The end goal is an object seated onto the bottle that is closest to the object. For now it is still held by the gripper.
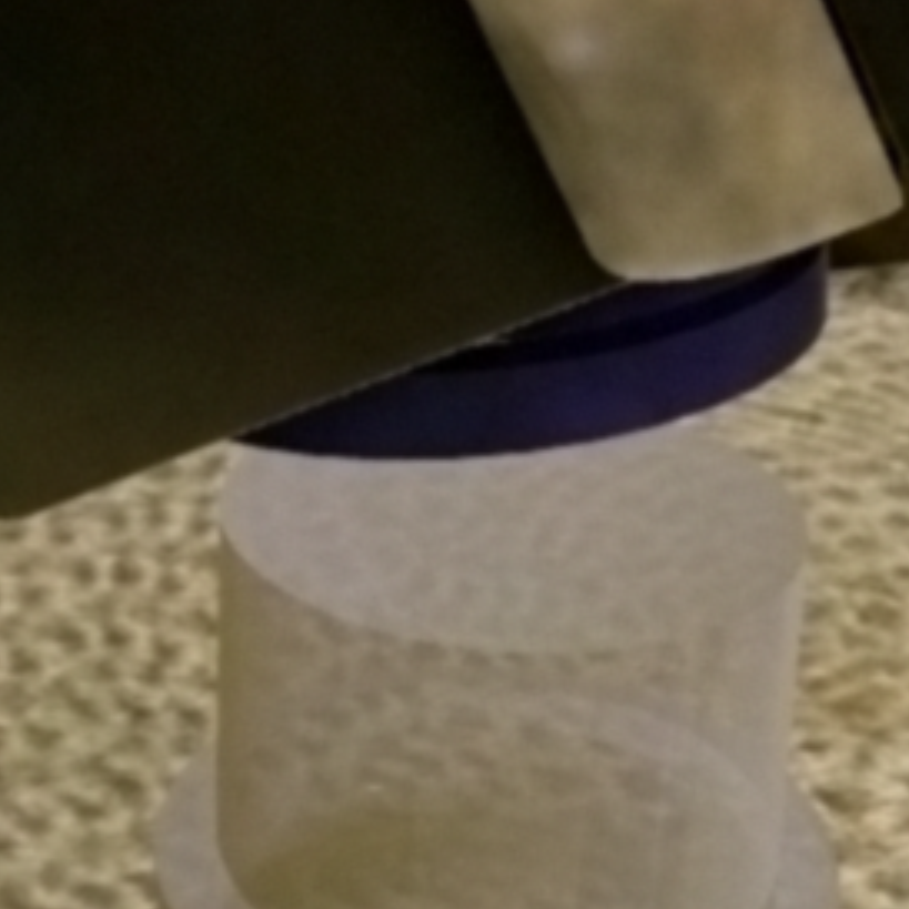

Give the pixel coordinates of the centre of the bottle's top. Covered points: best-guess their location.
(515,504)
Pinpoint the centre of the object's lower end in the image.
(473,318)
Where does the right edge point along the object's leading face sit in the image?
(828,299)
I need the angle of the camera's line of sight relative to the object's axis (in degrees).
70
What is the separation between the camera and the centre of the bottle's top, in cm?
11.0 cm
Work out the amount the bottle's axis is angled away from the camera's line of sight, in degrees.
65
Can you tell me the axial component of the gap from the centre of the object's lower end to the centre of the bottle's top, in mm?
9
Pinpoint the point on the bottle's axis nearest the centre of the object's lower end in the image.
(529,325)
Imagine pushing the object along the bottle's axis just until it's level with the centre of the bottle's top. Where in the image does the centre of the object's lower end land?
(460,497)
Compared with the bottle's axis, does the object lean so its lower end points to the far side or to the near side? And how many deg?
1° to the near side
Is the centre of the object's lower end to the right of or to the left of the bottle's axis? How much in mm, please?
2 mm left
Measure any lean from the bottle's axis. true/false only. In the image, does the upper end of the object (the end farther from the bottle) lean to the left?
true
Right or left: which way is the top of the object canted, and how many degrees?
Left, 8 degrees
